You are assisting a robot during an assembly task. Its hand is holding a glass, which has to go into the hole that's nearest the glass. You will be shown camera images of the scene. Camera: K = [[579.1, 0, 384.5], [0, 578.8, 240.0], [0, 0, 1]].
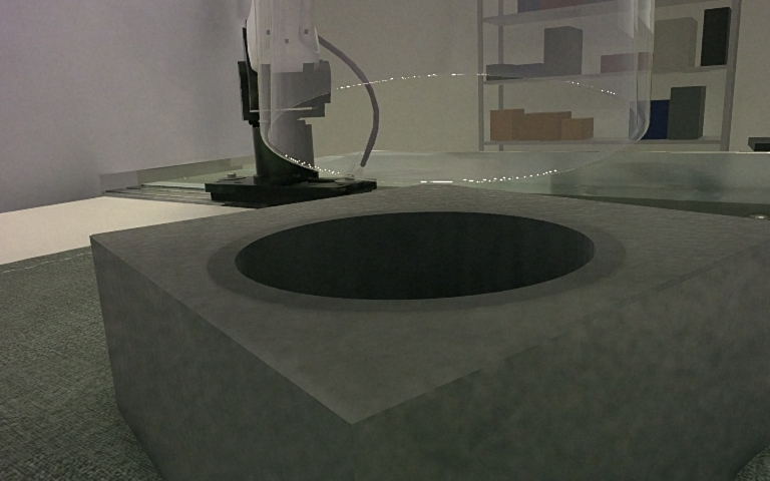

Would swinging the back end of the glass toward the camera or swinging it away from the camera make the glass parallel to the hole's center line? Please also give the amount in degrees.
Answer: away, 15°
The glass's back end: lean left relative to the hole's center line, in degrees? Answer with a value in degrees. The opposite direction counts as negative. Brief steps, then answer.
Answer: Bottom at (447, 115)
20 mm back along its center line: (447, 20)
If it were straight, that would be at (445, 21)
The difference has a component of 0.8 px right
At about 4.74 px/mm, that's 0.8 / 4.74 = 0.2 mm
Its back end leans asin(0.2 / 20) = 1° that way, so its bottom points left
Final answer: -1
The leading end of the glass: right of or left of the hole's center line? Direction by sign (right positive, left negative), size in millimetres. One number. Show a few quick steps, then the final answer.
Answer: Bottom at (447, 115), hole at (412, 243)
Gap along the axis ≈ 30.0 mm
Pushed straight in, it lands at (450, 245)
Its miss has a component of 38.6 px right
Scale that way ≈ 4.19 px/mm
Offset = 38.6 / 4.19 = 9.2 mm
Final answer: 9.2
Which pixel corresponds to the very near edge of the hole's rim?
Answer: (406, 299)
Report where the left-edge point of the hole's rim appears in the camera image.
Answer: (243, 248)
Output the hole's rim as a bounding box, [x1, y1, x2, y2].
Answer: [235, 211, 594, 299]
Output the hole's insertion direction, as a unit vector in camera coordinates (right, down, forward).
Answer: [0.05, 0.97, 0.23]
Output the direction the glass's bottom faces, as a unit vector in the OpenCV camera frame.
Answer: [0.05, 0.88, 0.46]
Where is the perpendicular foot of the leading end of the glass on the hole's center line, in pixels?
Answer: (407, 117)
